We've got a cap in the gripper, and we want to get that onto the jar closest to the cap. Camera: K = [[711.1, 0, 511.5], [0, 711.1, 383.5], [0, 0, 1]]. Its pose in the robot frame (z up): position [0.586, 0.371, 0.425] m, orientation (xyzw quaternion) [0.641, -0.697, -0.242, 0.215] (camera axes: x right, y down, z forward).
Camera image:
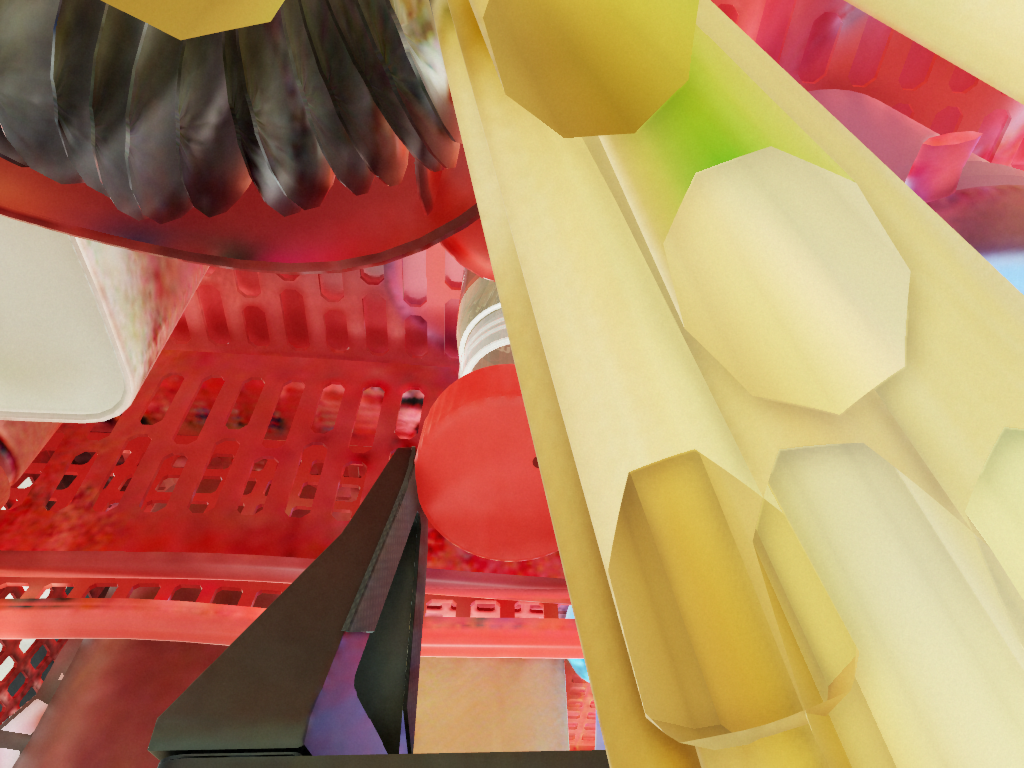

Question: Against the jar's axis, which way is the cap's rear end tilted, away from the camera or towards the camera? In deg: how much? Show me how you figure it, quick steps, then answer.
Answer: If it were straight, the cap would be seen about 43° from end-on
It's seen about 27° from end-on
Its rear end leans 43 - 27 = 16° towards the camera, so its leading end points away from the camera
Answer: towards, 16°
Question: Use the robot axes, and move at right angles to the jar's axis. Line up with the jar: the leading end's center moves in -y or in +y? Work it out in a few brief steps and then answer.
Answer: Move right ≈ 3.5 mm, along [-0.08, -1.00, 0.00]
Move away from the camera ≈ 0.3 mm, along [-1.00, 0.08, 0.00]
y: 3.5 × -1.0 + 0.3 × 0.08 = -3.5 mm
Answer: -y
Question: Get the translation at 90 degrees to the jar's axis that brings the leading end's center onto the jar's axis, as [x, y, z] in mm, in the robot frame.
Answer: [-0.5, -3.4, 0.0]
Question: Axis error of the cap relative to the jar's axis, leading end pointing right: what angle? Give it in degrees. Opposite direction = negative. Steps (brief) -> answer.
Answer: Leading end at [511, 448]
10 mm back along its center line: [510, 468]
If it were straight, that would be at [511, 478]
The difference has a component of 0.9 px left
At about 4.47 px/mm, that's 0.9 / 4.47 = 0.2 mm
Its rear end leans asin(0.2 / 10) = 1° that way, so its leading end points right
Answer: 1
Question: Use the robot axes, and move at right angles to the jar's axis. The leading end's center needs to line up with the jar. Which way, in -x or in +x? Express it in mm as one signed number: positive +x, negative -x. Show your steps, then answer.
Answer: Move right ≈ 3.5 mm, along [-0.08, -1.00, 0.00]
Move away from the camera ≈ 0.3 mm, along [-1.00, 0.08, 0.00]
x: 3.5 × -0.08 + 0.3 × -1.0 = -0.6 mm
Answer: -0.6
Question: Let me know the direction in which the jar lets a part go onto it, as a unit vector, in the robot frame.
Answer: [0.00, 0.00, -1.00]
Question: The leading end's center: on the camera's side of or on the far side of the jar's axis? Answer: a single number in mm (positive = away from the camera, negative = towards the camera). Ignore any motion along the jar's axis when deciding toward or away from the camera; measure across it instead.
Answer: -0.3
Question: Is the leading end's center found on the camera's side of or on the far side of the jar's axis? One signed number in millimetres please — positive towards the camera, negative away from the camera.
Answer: 0.3
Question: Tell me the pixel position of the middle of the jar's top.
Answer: [526, 392]
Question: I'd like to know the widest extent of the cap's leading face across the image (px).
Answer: 182 px
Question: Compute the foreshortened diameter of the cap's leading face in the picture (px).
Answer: 162 px
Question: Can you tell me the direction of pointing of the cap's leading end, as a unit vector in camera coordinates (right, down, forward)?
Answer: [0.03, -0.37, 0.93]
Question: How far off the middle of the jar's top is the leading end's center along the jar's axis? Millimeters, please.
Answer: 21.7 mm
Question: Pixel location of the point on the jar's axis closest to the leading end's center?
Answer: [526, 449]
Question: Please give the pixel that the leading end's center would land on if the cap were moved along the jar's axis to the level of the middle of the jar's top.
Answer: [512, 391]
